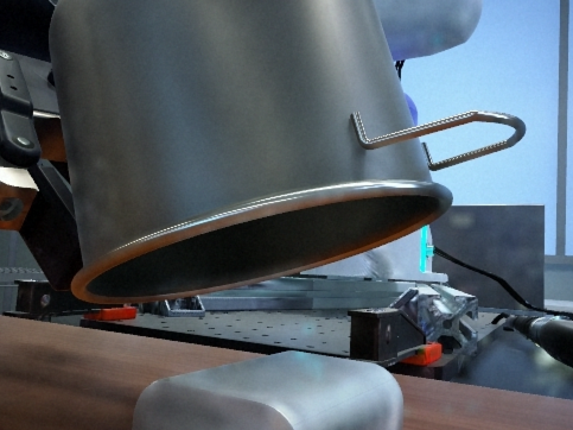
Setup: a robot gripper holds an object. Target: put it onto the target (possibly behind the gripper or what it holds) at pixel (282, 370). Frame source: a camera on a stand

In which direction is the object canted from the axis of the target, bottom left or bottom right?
right
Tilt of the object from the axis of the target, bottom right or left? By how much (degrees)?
17 deg right
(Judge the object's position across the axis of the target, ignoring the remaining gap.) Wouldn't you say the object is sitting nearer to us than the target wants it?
No
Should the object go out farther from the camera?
No
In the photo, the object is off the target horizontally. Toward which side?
The left side
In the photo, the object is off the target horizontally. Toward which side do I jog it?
The right side
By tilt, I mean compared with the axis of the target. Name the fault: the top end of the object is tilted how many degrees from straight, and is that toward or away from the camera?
8 degrees away from the camera
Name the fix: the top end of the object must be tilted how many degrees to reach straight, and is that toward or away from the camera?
8 degrees toward the camera
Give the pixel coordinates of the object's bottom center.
[269, 259]
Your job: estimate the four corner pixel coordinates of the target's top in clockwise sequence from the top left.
[148, 376], [283, 348], [388, 365], [281, 406]
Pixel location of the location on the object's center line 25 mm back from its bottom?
[248, 172]
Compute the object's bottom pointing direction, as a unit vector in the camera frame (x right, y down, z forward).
[0.24, 0.95, -0.20]
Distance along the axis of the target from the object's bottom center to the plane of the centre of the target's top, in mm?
23.9 mm
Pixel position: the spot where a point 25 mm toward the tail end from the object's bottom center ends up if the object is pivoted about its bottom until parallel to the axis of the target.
[275, 166]
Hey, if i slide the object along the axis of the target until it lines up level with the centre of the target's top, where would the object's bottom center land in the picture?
[264, 350]
